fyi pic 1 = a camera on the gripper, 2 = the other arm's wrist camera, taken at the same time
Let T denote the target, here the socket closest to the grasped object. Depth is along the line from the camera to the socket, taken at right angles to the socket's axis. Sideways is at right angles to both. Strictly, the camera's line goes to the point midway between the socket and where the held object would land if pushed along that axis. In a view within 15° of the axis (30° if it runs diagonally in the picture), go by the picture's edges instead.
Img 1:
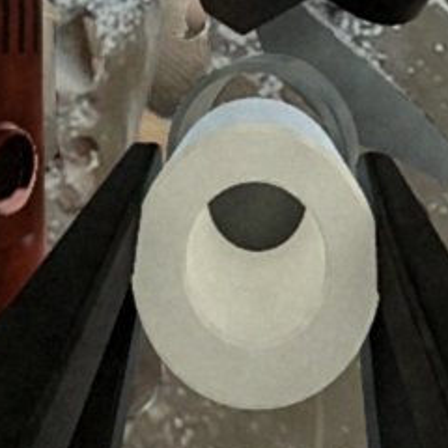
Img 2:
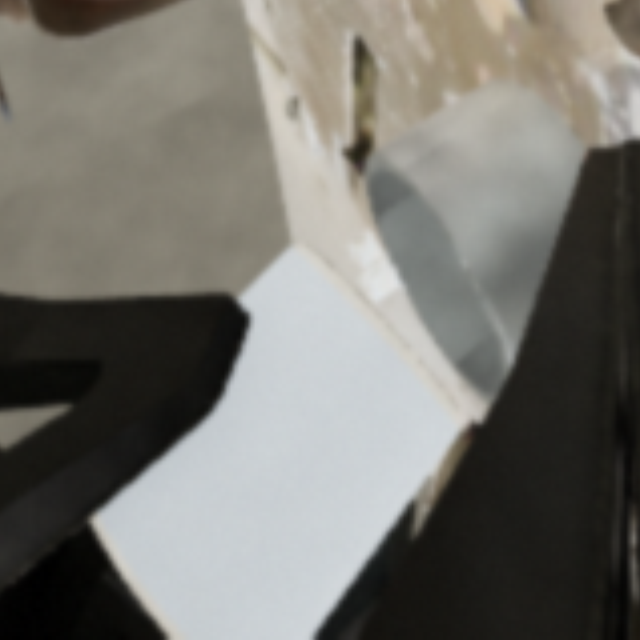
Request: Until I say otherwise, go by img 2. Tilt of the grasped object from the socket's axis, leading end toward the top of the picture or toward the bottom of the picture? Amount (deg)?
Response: up, 14°

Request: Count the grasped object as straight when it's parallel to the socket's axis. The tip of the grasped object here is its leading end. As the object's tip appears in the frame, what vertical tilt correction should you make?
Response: Tip tilted down

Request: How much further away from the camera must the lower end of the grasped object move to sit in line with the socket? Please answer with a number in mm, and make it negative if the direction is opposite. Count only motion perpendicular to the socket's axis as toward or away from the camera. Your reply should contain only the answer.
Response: -4.7

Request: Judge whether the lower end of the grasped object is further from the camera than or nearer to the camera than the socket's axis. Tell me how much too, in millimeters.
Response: further, 4.7 mm

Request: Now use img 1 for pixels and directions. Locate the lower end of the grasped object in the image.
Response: (256, 192)

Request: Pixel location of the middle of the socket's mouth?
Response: (252, 160)

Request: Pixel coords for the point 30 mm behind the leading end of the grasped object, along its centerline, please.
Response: (255, 254)

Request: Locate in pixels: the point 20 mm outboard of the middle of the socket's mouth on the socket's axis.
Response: (222, 189)

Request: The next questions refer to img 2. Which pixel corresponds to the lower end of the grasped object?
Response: (379, 327)

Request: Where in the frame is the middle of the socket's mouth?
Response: (431, 278)

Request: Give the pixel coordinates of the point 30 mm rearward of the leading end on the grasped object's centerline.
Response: (186, 554)

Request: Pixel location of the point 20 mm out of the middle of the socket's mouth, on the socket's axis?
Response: (298, 379)

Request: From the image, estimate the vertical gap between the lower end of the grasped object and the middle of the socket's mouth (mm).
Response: 8.1 mm

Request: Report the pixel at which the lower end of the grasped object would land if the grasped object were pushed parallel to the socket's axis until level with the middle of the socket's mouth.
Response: (428, 289)

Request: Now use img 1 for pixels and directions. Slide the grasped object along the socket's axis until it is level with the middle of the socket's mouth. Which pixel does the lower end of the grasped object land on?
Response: (267, 180)
